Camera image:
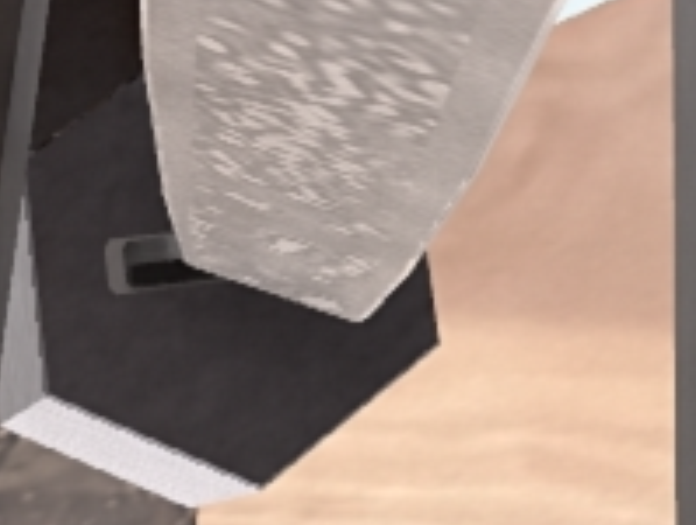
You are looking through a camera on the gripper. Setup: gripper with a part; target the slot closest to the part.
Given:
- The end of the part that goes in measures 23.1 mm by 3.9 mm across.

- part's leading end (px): [276, 279]
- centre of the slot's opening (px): [232, 252]
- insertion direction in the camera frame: [-0.24, 0.31, 0.92]
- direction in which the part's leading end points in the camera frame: [-0.08, 0.38, 0.92]
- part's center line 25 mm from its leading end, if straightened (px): [327, 249]
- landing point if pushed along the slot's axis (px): [221, 310]
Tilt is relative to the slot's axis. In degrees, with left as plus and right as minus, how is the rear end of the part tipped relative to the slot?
+9°
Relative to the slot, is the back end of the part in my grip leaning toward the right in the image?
No
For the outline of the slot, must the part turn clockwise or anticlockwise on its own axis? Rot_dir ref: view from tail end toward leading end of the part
anticlockwise
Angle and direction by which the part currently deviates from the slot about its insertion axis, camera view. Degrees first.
27° clockwise
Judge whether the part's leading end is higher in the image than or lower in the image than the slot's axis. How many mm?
6.4 mm lower
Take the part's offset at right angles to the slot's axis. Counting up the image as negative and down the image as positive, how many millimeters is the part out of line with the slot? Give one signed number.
+6.4 mm
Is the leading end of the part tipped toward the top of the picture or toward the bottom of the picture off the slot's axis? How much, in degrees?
4 degrees down
